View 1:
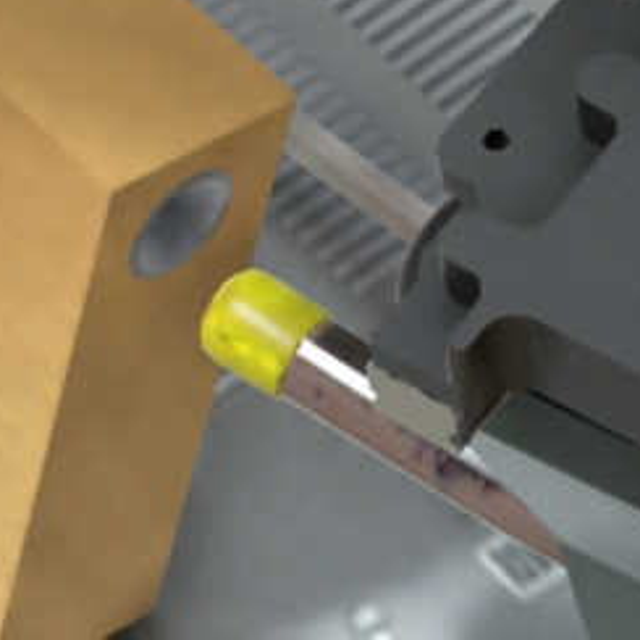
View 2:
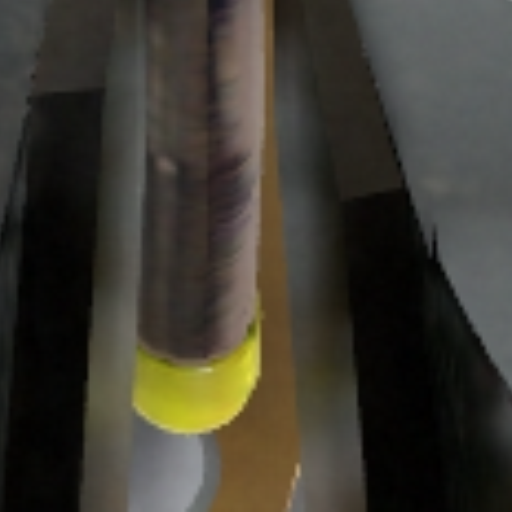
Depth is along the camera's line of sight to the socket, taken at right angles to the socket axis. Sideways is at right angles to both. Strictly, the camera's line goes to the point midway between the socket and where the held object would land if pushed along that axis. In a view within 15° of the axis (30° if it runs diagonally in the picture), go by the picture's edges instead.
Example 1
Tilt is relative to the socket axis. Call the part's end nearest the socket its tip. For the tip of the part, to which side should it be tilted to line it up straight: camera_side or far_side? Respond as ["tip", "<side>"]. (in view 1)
["tip", "far_side"]
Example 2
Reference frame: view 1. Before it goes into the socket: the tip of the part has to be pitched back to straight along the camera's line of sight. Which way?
Away from the lens
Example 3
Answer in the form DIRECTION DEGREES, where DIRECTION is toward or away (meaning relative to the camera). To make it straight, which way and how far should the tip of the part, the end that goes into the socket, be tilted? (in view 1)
away 6.5
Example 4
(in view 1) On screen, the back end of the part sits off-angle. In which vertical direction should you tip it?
Down
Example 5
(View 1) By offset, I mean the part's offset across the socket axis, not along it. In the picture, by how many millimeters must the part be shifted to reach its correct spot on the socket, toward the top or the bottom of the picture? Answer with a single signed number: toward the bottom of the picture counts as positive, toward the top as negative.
-3 mm
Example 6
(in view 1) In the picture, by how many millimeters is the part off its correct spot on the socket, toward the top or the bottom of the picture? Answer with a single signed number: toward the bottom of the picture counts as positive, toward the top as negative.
+3 mm
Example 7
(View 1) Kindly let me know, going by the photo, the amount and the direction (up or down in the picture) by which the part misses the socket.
Down, 3 mm
